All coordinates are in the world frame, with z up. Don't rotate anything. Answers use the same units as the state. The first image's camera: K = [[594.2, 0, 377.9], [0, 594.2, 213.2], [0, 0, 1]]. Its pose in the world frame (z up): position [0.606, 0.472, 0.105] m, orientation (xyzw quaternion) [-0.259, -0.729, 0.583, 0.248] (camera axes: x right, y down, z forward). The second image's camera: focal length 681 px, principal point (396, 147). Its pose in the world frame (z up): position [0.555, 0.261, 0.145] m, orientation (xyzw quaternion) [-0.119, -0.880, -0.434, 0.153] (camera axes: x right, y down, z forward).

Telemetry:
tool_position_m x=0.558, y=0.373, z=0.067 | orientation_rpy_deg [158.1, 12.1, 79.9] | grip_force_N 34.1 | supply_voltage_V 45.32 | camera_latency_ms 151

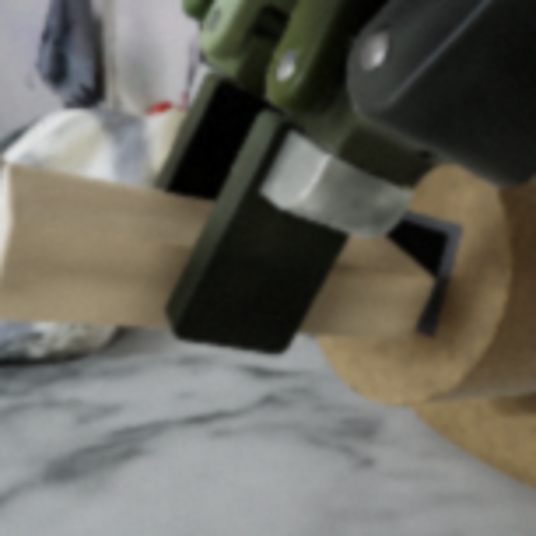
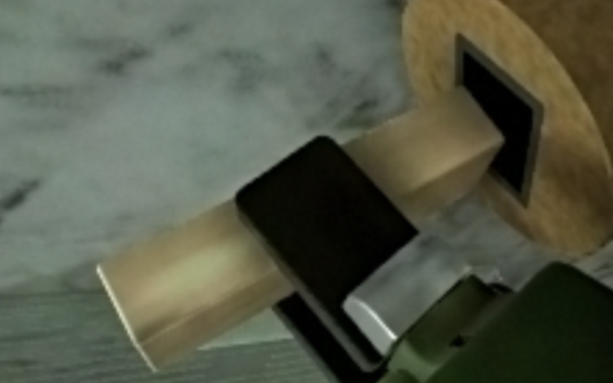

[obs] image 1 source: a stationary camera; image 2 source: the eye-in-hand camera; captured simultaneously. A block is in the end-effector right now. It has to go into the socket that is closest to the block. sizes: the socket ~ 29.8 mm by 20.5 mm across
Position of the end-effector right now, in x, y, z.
x=0.558, y=0.373, z=0.067
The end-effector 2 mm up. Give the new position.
x=0.558, y=0.373, z=0.069
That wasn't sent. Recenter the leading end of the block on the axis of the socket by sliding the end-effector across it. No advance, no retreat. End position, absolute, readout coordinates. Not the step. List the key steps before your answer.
Now at x=0.558, y=0.373, z=0.067
Move by x=-0.001, y=-0.006, z=0.004
x: 0.558 - 0.001 = 0.557
y: 0.373 - 0.006 = 0.367
z: 0.067 + 0.004 = 0.071
Answer: x=0.557, y=0.367, z=0.071
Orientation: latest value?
[158.1, 12.1, 79.9]
